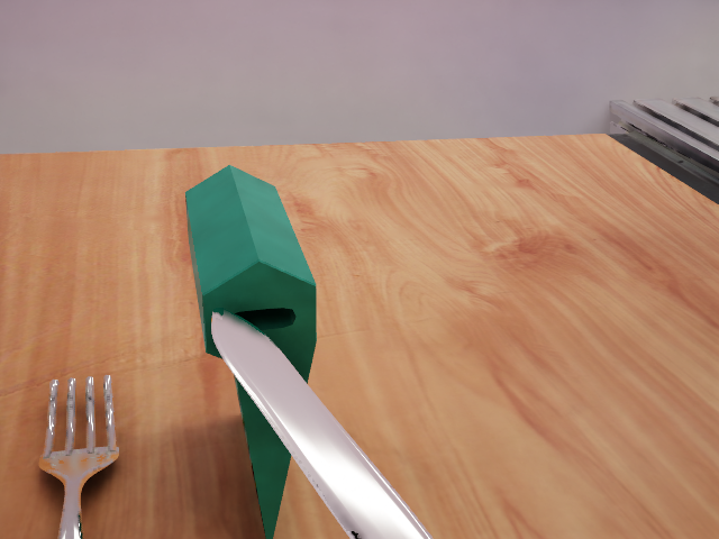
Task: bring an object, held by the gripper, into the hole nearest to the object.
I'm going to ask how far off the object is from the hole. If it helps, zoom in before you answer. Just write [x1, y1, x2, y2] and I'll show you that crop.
[80, 210, 320, 450]
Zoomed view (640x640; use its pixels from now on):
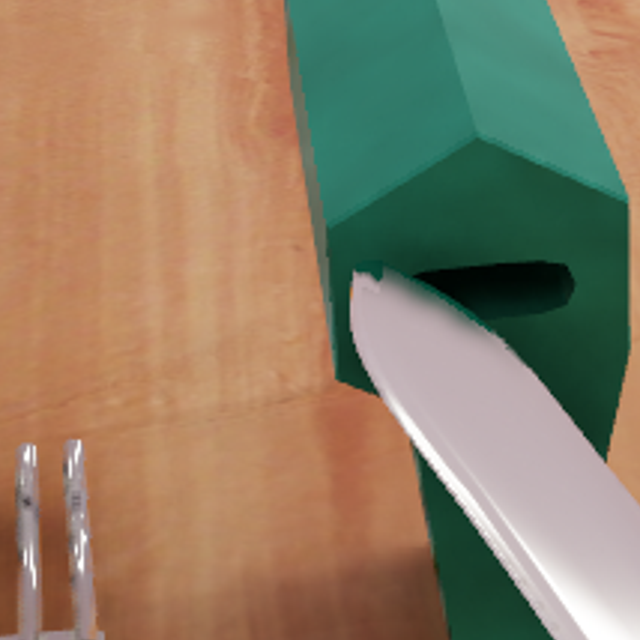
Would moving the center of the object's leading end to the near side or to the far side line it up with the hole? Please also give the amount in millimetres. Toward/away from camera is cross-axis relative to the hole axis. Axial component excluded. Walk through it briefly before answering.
Leading end at [366, 265], hole at [483, 292]
Gap along the axis ≈ 1.8 mm
Pushed straight in, it lands at [364, 255]
Its miss has a component of 63.9 px to the near side
Scale that way ≈ 11.22 px/mm
Offset = 63.9 / 11.22 = 5.7 mm
Final answer: Far side, 5.7 mm
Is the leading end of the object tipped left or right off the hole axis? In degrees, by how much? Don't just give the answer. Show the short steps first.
Leading end at [366, 265]
30 mm back along its center line: [536, 489]
If it were straight, that would be at [405, 467]
The difference has a component of 122.5 px right
At about 14.84 px/mm, that's 122.5 / 14.84 = 8.3 mm
Its back end leans asin(8.3 / 30) = 16° that way, so its leading end points left
Final answer: Left, 16 deg
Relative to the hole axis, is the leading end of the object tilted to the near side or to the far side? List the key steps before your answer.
Leading end at [366, 265]
30 mm back along its center line: [536, 489]
If it were straight, that would be at [405, 467]
The difference has a component of 66.6 px to the far side
At about 12.47 px/mm, that's 66.6 / 12.47 = 5.3 mm
Its back end leans asin(5.3 / 30) = 10° that way, so its leading end points to the near side
Final answer: Near side
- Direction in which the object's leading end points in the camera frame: [-0.50, -0.48, 0.72]
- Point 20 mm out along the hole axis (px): [518, 419]
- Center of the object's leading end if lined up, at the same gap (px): [486, 303]
